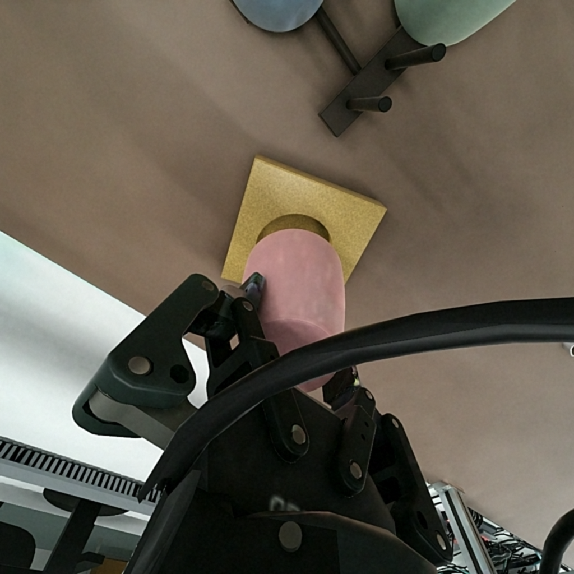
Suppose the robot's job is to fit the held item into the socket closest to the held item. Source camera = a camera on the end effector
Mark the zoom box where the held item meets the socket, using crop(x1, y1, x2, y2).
crop(100, 130, 430, 460)
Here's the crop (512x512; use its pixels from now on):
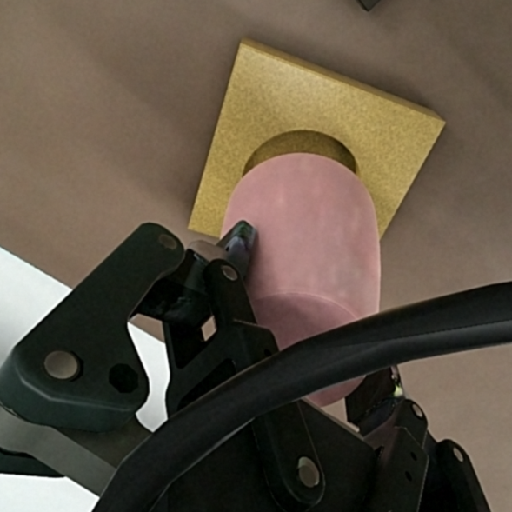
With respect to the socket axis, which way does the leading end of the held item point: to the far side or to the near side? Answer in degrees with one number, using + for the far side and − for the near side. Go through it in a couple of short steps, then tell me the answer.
If it were straight, the held item would be seen about 31° from end-on
It's seen about 25° from end-on
Its tail end leans 31 - 25 = 6° to the near side, so its leading end points to the far side
Answer: 6
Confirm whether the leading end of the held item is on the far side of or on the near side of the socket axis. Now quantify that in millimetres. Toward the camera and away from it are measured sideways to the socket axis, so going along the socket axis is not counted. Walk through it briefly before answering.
Leading end at [300, 225], socket at [301, 189]
Gap along the axis ≈ 67.6 mm
Pushed straight in, it lands at [294, 174]
Its miss has a component of 15.0 px to the near side
Scale that way ≈ 1.34 px/mm
Offset = 15.0 / 1.34 = 11.2 mm
Answer: 11.2 mm to the near side
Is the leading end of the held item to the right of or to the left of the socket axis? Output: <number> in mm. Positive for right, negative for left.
-3.1
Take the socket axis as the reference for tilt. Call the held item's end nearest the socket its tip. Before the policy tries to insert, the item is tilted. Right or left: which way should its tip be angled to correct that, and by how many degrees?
Left, 4 degrees
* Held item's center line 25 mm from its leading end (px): [299, 246]
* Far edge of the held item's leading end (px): [307, 287]
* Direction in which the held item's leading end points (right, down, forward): [0.04, -0.46, 0.89]
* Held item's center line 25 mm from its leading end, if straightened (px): [303, 250]
